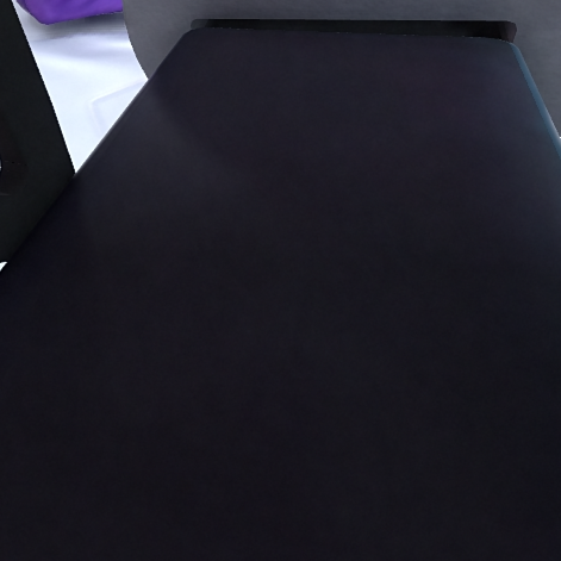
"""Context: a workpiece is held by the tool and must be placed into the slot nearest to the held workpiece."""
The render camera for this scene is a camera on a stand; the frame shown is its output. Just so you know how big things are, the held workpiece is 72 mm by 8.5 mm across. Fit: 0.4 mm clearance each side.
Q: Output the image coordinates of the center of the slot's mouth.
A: (328, 35)
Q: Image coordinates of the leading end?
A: (326, 44)
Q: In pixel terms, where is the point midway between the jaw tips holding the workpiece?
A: (277, 269)
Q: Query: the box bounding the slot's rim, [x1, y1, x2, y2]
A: [192, 18, 517, 55]
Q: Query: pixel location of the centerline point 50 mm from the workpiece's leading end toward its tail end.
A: (298, 170)
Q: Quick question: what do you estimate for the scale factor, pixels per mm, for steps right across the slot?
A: 4.3
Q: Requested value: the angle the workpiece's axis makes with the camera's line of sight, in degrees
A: 26 degrees
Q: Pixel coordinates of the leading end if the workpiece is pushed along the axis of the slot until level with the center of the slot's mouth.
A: (328, 35)
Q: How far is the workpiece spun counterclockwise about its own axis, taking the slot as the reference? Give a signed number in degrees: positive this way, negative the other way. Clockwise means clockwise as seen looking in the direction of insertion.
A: -1
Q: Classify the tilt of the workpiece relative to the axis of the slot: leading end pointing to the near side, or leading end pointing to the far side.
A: Far side
